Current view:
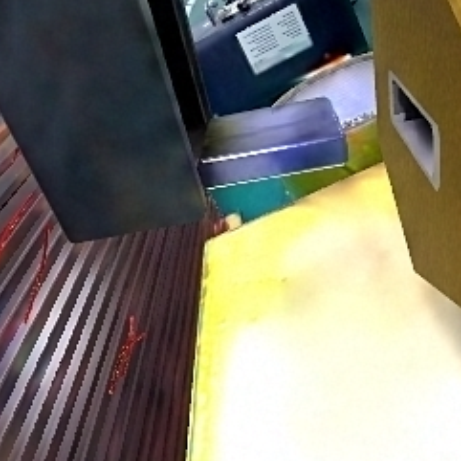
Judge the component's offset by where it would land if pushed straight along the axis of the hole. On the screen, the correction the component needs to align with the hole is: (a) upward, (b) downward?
(b) downward
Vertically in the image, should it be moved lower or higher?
Lower
